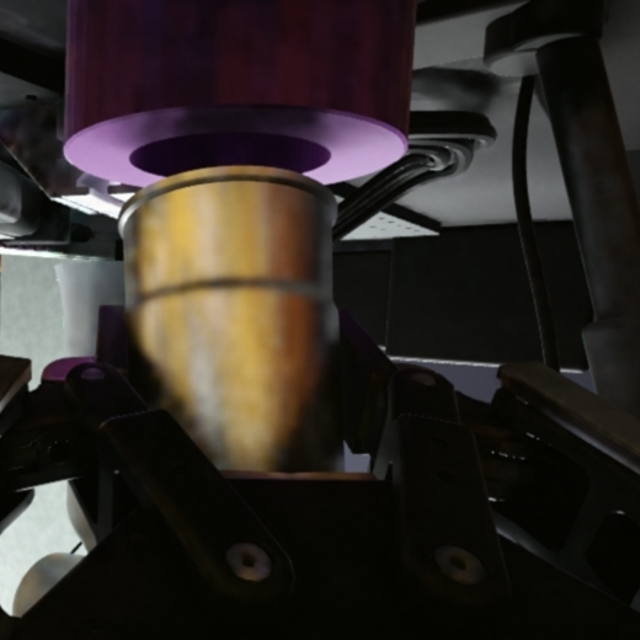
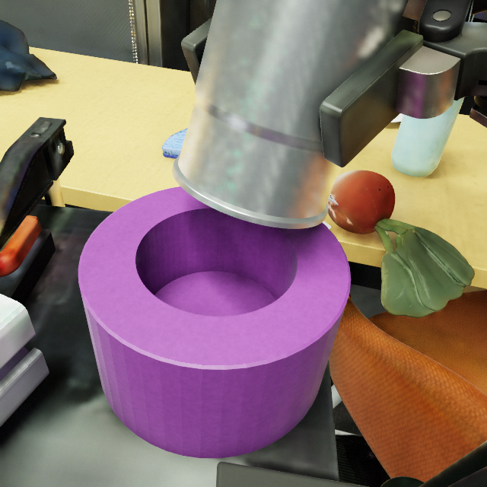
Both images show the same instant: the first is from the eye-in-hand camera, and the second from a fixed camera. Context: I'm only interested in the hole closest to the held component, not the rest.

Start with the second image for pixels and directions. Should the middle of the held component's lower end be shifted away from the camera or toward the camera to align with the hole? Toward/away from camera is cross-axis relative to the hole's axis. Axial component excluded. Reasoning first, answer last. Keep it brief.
The second image: leading end at [250, 187], hole at [217, 254]
The first image: leading end at [224, 220], hole at [227, 161]
Let g be the gap along the axis, d the offset away from the second image's camera, and s the offset to the right in the second image
s ≈ 10.2 mm
In the second image it looks 24.8 mm out along the axis: 0.75 g + 0.66 d - 0.03 s = 24.8
In the first image it looks 15.4 mm out along the axis: 0.97 g - 0.19 d - 0.13 s = 15.4
Solving: g = 20.2 mm, d = 15.1 mm
=> Toward
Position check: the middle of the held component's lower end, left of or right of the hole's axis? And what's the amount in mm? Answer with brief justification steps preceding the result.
Leading end at [250, 187], hole at [217, 254]
Gap along the axis ≈ 20.3 mm
Pushed straight in, it lands at [246, 231]
Its miss has a component of 27.1 px right
Scale that way ≈ 2.65 px/mm
Offset = 27.1 / 2.65 = 10.2 mm
=> 10.2 mm right
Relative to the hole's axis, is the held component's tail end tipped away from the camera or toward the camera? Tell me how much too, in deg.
12° away
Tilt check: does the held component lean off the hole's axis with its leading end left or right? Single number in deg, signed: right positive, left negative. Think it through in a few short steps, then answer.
Leading end at [250, 187]
50 mm back along its center line: [297, 43]
If it were straight, that would be at [265, 43]
The difference has a component of 34.5 px right
At about 3.3 px/mm, that's 34.5 / 3.3 = 10.5 mm
Its tail end leans asin(10.5 / 50) = 12° that way, so its leading end points left
=> -12
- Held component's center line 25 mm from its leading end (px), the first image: [226, 309]
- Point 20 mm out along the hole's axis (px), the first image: [224, 229]
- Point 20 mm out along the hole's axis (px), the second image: [219, 210]
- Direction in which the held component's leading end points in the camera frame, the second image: [-0.28, 0.84, 0.46]
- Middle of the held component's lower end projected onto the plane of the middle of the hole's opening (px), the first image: [227, 144]
